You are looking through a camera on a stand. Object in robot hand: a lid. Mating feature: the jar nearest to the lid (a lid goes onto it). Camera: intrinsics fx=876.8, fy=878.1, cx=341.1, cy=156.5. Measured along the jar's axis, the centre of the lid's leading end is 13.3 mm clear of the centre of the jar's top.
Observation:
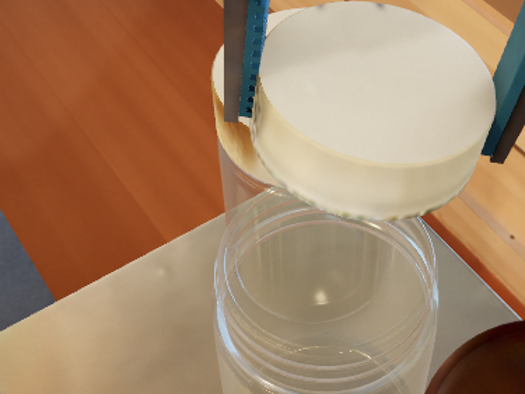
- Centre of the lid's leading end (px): (364, 132)
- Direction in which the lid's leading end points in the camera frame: [-0.15, 0.68, 0.72]
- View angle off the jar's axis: 35°
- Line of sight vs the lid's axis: 46°
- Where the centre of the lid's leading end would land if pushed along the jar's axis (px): (361, 165)
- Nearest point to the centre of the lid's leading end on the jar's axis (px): (327, 225)
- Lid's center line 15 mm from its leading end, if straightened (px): (366, 91)
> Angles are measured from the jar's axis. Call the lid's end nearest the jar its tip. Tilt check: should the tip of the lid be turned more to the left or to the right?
right
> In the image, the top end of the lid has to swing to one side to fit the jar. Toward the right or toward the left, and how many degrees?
Toward the left, 7°
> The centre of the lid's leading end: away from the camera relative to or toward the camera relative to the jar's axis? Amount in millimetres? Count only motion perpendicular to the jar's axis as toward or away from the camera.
31.6 mm away
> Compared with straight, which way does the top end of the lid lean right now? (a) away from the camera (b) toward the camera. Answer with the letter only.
a
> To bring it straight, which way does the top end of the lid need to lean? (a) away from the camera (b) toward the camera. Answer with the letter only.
b
